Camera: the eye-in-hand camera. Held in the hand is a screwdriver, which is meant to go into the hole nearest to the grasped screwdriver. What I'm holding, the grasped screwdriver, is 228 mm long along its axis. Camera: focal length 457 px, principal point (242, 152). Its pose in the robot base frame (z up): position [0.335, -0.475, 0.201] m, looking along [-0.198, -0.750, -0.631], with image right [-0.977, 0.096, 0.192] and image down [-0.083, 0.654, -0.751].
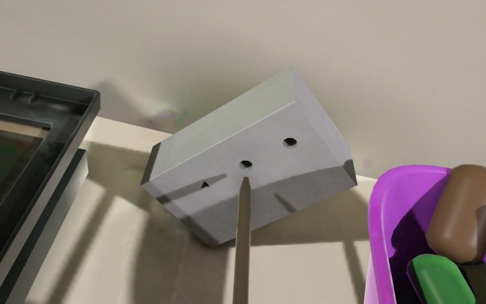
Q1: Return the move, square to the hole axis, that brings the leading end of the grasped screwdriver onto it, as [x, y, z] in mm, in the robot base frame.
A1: [0.5, -0.1, -0.2]
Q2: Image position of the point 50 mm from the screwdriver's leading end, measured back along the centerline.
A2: (242, 266)
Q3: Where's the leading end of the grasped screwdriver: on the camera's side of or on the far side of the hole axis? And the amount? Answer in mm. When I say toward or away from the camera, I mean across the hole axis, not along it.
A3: 0 mm
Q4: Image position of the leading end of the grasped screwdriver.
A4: (246, 178)
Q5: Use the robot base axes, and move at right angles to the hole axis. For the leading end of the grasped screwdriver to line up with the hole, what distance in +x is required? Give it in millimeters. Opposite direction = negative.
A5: 0
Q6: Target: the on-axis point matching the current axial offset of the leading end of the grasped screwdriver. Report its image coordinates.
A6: (244, 178)
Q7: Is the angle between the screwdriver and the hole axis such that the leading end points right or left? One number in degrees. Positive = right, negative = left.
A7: -1
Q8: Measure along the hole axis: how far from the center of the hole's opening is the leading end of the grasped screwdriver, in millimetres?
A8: 9 mm
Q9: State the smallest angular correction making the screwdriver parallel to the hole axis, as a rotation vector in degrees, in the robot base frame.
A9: [-4, 1, -1]
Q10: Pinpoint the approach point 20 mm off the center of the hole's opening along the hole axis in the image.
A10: (243, 196)
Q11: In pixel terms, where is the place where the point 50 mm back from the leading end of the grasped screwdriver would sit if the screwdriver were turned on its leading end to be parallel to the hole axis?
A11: (239, 272)
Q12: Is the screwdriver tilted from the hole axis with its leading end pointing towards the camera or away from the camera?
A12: away
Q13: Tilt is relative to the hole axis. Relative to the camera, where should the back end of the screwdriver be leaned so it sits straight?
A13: Away from the camera
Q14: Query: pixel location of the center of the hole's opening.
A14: (245, 165)
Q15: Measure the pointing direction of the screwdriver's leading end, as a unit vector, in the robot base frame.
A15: [-0.14, -0.99, -0.07]
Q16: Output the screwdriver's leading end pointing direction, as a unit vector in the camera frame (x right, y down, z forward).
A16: [0.03, -0.58, 0.82]
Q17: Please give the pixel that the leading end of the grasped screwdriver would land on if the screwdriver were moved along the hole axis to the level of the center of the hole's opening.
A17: (247, 165)
